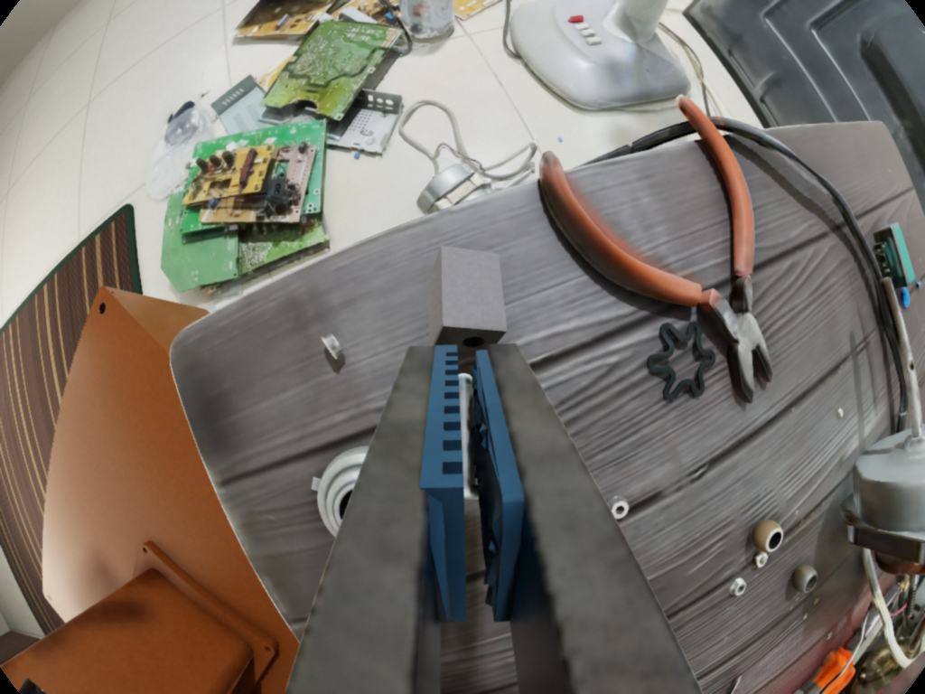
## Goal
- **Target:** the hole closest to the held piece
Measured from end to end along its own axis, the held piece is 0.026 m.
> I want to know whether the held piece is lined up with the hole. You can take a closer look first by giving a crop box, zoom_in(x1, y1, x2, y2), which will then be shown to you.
zoom_in(360, 320, 570, 530)
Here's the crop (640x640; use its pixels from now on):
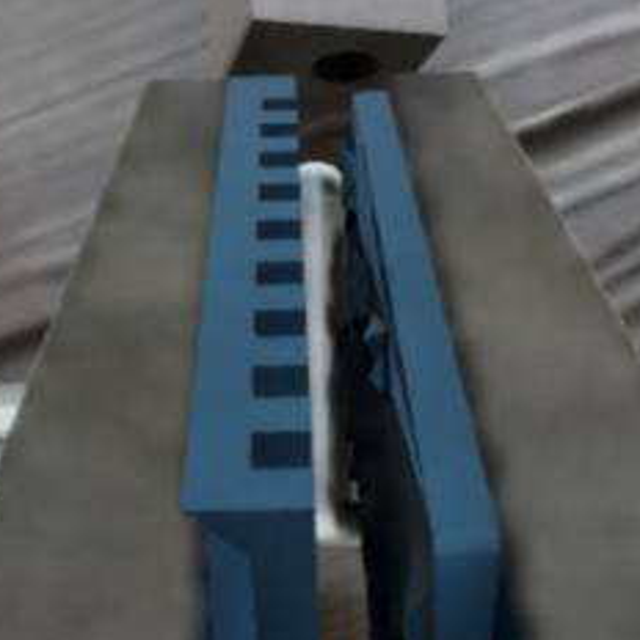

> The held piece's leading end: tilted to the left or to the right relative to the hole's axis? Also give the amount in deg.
1° right

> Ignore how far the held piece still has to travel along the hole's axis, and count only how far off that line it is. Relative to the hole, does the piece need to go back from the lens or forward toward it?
Forward toward the lens, 5 mm.
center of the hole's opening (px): (345, 67)
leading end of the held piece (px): (312, 170)
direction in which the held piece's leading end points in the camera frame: [-0.03, -0.91, 0.42]
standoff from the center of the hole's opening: 6 mm
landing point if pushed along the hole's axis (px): (309, 96)
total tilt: 1°
